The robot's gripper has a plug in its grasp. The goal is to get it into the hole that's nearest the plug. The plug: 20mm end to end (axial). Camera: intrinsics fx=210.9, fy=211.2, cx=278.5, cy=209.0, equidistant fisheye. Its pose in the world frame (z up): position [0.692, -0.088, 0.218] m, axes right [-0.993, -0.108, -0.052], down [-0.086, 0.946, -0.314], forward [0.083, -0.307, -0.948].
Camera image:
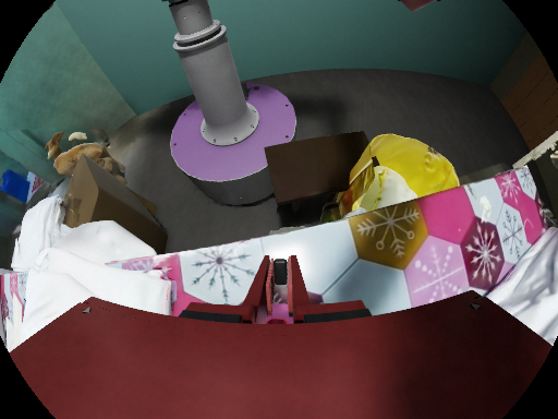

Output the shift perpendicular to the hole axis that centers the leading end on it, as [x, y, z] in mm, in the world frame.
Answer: [4.3, 2.0, 3.3]
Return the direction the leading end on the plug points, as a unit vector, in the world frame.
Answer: [-0.12, 0.90, -0.42]
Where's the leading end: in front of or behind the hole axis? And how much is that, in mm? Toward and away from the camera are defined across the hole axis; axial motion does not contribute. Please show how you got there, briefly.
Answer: Leading end at (281, 284), hole at (276, 322)
Gap along the axis ≈ 32.5 mm
Pushed straight in, it lands at (282, 320)
Its miss has a component of 2.4 px away from the viewer
Scale that way ≈ 0.73 px/mm
Offset = 2.4 / 0.73 = 3.3 mm
Answer: Behind, 3.3 mm
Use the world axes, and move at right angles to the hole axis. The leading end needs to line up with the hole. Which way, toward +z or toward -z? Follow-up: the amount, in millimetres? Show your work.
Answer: Move to the right ≈ -4.8 mm, along [-0.99, -0.15, -0.06]
Move away from the viewer ≈ -3.3 mm, along [0.12, -0.40, -0.91]
z: -4.8 × -0.06 + -3.3 × -0.91 = 3.3 mm
Answer: +z, 3.3 mm
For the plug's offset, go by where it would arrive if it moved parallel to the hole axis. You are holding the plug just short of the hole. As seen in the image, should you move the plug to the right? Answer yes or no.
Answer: No
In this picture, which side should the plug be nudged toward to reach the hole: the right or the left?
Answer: It should be nudged toward the left.
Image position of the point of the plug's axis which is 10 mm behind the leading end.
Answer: (280, 271)
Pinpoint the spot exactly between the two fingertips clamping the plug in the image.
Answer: (280, 269)
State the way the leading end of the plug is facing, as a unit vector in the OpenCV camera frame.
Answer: [0.04, 0.99, 0.11]
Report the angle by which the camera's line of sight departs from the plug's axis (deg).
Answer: 63°
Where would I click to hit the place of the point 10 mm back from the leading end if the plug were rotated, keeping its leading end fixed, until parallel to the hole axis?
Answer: (280, 271)
